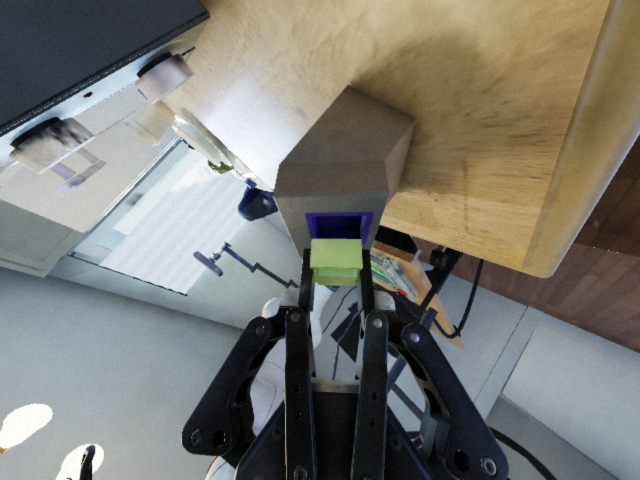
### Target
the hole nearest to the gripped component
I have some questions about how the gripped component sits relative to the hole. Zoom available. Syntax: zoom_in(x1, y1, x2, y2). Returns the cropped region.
zoom_in(280, 160, 400, 280)
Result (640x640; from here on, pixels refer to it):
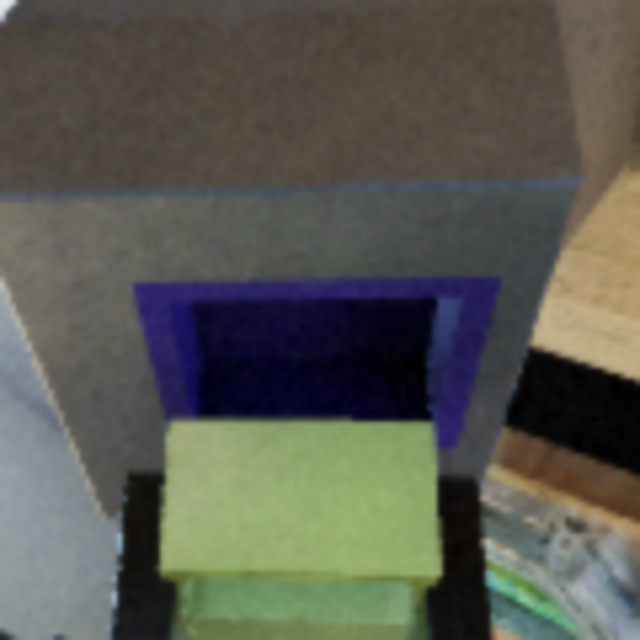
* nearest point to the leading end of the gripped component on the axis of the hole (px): (314, 464)
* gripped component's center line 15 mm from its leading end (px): (298, 578)

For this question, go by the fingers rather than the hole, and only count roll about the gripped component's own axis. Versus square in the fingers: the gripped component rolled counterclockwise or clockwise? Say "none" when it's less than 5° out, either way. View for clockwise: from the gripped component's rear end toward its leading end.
none
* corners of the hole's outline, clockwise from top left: (167, 301), (463, 297), (433, 437), (196, 437)
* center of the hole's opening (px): (313, 376)
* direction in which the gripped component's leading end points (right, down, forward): [0.04, -0.91, 0.42]

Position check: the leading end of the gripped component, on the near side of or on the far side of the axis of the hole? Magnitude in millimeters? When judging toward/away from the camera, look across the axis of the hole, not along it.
far side, 2 mm

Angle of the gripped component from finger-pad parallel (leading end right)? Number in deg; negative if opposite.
0
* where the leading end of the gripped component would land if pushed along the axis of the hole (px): (300, 383)
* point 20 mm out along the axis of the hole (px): (314, 508)

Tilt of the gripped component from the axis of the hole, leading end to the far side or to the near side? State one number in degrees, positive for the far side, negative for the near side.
-4
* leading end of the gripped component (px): (300, 470)

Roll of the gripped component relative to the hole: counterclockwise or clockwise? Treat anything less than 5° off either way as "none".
none

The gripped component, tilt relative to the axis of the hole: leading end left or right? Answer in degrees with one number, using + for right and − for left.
1

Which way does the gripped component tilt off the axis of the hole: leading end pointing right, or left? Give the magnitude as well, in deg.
right, 1°
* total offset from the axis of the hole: 3 mm
